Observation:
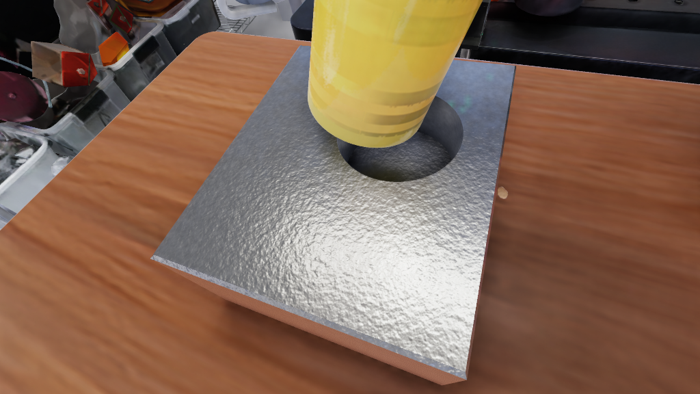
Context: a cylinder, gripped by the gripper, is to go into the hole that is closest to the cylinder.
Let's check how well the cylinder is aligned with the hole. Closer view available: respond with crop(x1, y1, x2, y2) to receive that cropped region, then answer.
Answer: crop(240, 0, 540, 300)
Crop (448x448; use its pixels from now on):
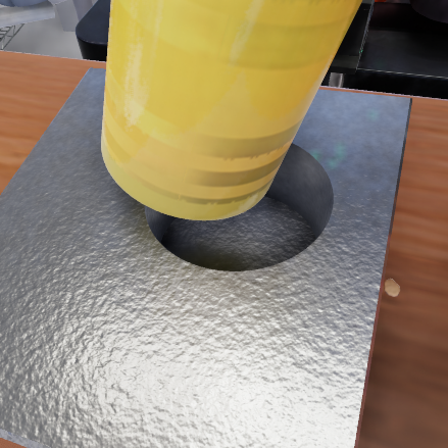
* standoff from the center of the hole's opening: 5.2 mm

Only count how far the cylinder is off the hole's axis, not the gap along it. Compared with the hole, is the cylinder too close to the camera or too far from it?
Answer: Too far

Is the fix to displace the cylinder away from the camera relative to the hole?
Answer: No
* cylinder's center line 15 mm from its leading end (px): (209, 75)
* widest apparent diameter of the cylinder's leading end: 173 px
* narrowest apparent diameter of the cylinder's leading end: 117 px
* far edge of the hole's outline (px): (229, 133)
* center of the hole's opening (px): (236, 195)
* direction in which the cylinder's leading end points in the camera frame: [-0.17, 0.52, 0.83]

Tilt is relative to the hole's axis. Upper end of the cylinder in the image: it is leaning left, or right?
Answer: right

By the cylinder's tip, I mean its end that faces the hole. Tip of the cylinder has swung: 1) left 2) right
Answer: 1
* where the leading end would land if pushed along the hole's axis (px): (190, 178)
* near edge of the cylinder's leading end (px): (189, 222)
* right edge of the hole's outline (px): (331, 186)

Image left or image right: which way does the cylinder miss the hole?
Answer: Image left
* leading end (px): (187, 156)
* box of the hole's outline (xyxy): [144, 133, 332, 271]
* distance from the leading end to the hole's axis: 9.1 mm
